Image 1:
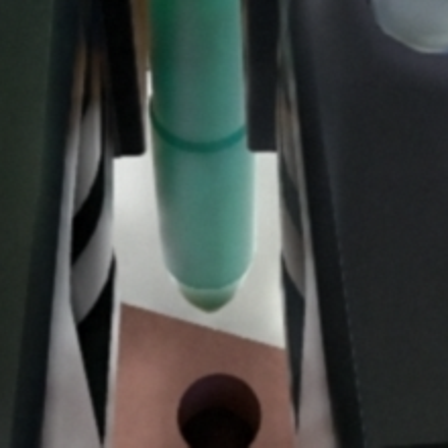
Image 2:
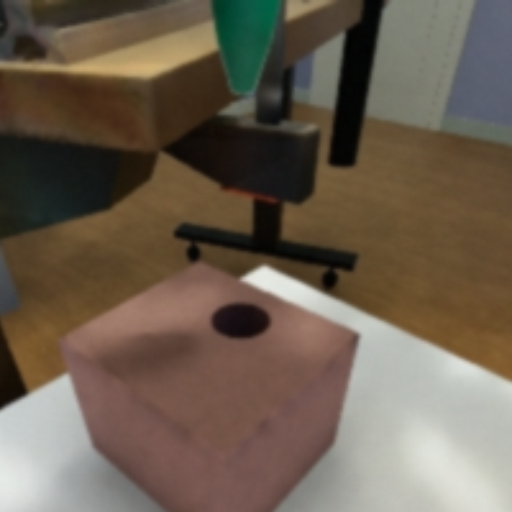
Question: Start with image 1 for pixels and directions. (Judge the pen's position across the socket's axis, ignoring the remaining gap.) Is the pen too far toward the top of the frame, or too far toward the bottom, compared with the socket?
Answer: Too far toward the top
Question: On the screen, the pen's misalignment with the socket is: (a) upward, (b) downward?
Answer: (a) upward
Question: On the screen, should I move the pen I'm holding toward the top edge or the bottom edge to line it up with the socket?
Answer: bottom
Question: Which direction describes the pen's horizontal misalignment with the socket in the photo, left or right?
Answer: Left
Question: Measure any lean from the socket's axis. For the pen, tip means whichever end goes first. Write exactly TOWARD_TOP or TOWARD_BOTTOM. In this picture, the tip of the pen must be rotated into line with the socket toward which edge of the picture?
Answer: TOWARD_TOP
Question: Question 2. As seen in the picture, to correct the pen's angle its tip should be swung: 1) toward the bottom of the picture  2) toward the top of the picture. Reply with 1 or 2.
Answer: 2
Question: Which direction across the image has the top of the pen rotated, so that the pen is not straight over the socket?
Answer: Left
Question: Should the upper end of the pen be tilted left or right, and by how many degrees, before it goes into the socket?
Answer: Right, 2.0 degrees
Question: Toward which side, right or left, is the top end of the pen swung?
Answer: left
